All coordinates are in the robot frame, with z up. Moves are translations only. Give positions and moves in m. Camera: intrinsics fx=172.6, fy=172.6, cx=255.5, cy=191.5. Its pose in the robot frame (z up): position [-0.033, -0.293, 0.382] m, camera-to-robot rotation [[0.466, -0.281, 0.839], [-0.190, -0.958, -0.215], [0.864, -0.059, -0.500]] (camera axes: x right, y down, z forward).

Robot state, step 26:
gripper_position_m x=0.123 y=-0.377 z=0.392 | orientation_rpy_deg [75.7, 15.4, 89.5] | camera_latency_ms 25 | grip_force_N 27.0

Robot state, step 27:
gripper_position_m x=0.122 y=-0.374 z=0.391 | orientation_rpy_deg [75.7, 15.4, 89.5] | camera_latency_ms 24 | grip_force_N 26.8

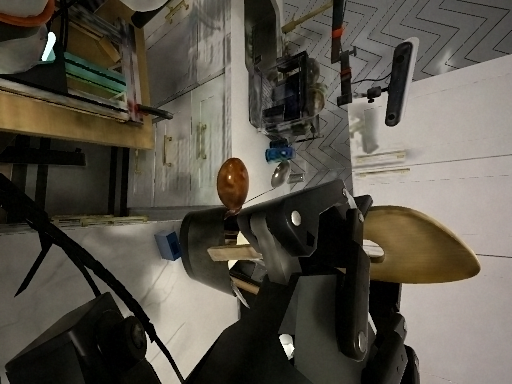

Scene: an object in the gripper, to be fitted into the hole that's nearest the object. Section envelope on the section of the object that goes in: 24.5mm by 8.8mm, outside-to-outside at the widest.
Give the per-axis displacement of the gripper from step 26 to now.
x=-0.001 y=0.003 z=-0.001
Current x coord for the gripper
0.122 m
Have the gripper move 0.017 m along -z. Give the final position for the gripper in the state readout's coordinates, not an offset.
x=0.122 y=-0.374 z=0.374
